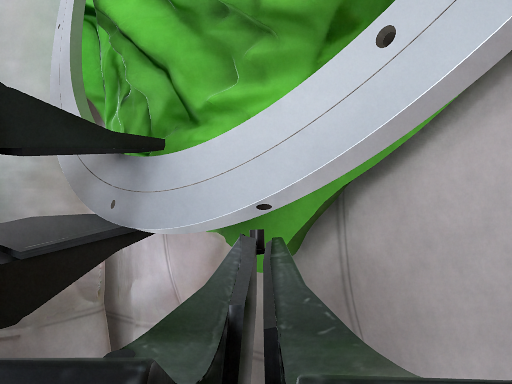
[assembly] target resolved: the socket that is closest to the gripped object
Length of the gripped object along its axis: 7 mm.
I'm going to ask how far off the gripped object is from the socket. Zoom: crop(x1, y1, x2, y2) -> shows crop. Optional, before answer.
crop(210, 180, 310, 280)
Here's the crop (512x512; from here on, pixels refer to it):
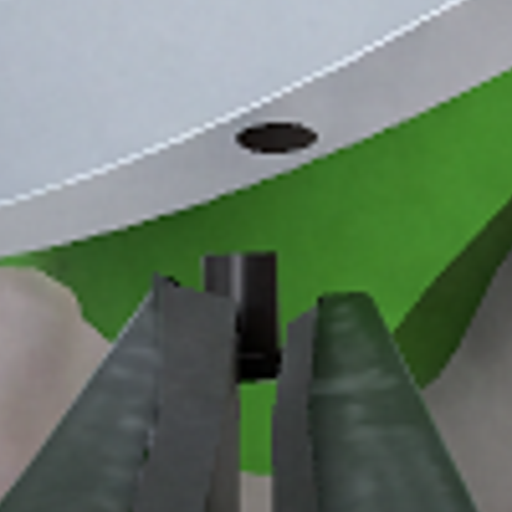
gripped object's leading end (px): (239,253)
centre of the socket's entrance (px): (277,138)
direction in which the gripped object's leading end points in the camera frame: [-0.03, -1.00, 0.06]
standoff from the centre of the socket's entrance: 4.7 mm
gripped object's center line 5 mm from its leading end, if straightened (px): (240,339)
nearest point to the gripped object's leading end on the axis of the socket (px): (278,219)
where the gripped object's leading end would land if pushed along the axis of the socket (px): (238,174)

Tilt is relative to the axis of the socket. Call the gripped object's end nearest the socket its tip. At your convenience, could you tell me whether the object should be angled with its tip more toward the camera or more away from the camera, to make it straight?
Away

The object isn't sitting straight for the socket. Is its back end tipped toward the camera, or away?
Away

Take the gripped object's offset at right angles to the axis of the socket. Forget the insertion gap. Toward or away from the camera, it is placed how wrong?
Too far away from the camera

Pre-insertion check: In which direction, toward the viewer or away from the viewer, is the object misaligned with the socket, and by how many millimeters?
Away from the viewer, 5.3 mm
